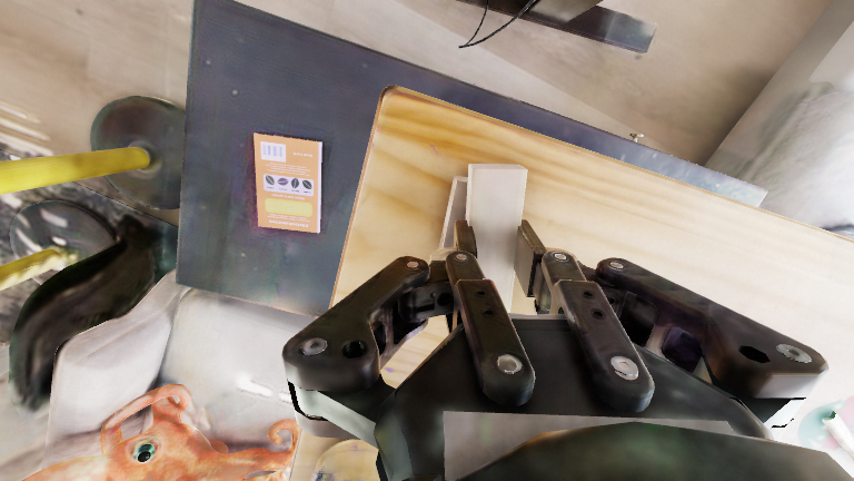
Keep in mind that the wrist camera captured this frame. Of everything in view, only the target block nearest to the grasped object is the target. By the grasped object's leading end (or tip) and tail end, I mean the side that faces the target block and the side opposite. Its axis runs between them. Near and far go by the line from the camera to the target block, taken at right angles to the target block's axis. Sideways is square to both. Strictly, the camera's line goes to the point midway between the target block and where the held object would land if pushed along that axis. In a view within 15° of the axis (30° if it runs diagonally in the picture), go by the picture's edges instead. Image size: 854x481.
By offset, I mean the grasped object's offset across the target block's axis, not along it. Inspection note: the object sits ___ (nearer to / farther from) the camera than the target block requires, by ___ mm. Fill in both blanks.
Nearer to, 4.2 mm
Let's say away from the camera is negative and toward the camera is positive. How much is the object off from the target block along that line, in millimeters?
+4.2 mm
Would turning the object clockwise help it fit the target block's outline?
Yes.
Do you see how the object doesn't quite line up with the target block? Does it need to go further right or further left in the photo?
It needs to go further left.
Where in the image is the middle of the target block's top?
[464, 253]
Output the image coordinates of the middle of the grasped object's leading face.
[487, 236]
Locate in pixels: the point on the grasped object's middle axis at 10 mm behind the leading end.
[491, 244]
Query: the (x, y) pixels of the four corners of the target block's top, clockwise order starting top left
[456, 179], [505, 188], [471, 316], [429, 310]
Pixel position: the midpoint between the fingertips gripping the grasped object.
[489, 236]
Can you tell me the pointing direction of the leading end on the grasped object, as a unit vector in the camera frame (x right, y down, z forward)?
[0.01, -0.36, 0.93]
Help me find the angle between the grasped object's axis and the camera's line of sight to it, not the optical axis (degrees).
22.7°
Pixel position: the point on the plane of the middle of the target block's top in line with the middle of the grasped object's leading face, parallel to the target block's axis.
[487, 236]
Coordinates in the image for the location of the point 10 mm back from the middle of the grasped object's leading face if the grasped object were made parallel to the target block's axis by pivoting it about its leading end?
[491, 244]
